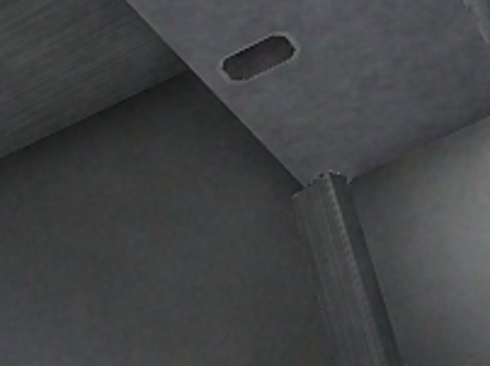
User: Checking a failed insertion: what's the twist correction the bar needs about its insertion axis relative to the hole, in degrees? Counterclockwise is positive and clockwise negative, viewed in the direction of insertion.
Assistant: -25.0°

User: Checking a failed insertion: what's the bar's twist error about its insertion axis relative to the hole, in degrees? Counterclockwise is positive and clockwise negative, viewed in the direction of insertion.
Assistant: 25.0°

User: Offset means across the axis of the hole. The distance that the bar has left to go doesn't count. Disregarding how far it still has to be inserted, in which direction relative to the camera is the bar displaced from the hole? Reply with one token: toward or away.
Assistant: away

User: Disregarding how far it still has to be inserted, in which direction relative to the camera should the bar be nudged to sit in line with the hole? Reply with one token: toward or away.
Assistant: toward

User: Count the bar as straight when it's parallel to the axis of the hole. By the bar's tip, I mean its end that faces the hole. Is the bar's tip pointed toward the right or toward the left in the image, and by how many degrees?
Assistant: Toward the left, 1.7°

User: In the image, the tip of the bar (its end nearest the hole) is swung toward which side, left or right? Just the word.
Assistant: left

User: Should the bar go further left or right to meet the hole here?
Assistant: left

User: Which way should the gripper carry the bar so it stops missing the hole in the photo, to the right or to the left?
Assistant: It should carry it to the left.

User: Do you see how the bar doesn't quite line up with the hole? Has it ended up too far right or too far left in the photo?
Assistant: It's ended up too far right.

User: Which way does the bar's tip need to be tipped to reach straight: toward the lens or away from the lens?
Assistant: Away from the lens, by 7.0°.
